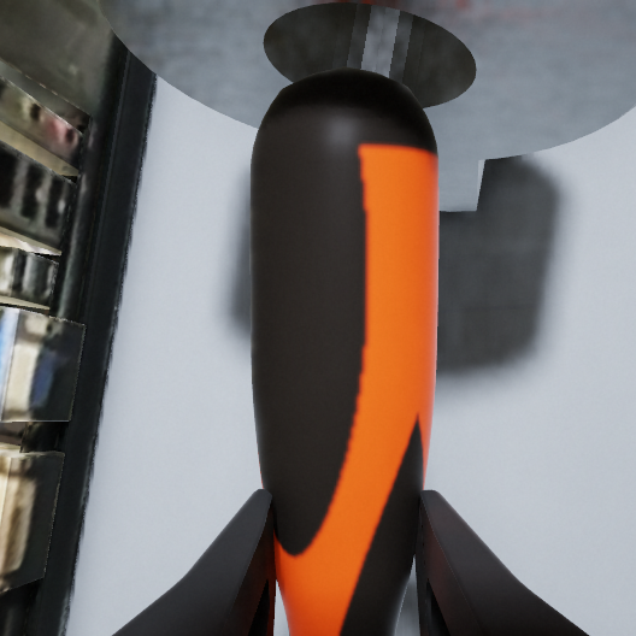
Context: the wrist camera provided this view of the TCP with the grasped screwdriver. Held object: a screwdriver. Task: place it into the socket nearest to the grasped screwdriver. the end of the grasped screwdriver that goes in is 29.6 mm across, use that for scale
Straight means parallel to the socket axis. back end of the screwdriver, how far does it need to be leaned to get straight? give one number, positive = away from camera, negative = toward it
-10°

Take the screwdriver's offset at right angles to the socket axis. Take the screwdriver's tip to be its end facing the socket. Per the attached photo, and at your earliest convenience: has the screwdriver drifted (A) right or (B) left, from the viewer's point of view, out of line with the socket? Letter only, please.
B

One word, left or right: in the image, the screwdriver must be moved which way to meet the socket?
right

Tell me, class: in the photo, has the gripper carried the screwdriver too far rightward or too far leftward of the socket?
It has carried it too far leftward.

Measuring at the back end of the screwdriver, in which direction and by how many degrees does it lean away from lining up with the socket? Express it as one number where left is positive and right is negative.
-10°

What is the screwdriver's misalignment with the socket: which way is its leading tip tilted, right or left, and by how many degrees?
Left, 10 degrees
